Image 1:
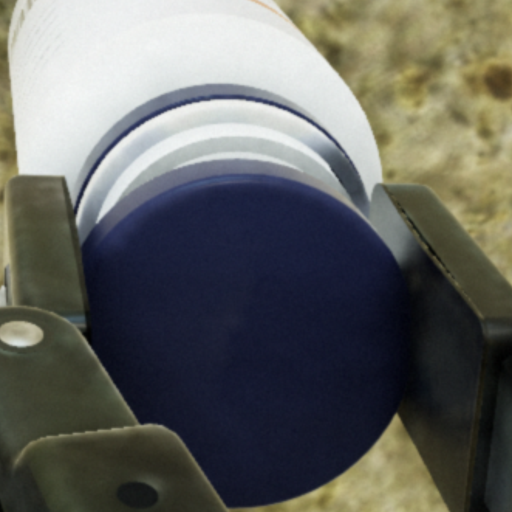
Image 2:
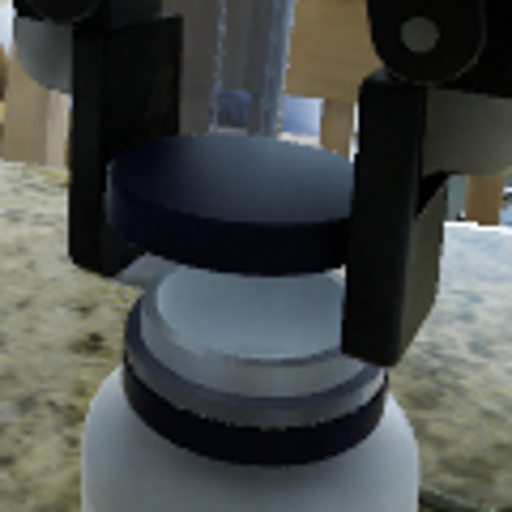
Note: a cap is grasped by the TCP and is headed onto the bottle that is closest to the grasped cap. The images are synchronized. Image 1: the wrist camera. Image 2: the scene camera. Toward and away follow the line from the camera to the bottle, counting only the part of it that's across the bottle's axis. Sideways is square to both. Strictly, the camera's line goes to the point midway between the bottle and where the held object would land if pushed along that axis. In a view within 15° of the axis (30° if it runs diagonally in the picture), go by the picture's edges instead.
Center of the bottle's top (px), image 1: (231, 264)
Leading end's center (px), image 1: (229, 322)
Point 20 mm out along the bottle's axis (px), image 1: (265, 344)
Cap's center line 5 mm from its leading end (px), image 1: (238, 342)
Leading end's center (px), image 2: (242, 216)
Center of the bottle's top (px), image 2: (256, 301)
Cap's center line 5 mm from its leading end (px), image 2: (244, 182)
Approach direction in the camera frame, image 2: [-0.03, 0.97, 0.23]
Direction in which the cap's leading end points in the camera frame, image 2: [-0.06, 0.98, 0.19]
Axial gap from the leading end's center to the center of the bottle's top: 13.0 mm
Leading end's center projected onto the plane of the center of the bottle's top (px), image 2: (237, 299)
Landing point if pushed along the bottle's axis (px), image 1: (210, 272)

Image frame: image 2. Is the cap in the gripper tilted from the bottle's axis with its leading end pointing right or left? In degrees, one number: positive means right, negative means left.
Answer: -1

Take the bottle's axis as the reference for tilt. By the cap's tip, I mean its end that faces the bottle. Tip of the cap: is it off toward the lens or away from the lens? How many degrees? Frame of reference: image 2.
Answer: Toward the lens, 2°

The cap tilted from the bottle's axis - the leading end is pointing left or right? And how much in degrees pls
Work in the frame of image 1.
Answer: Left, 1 degree
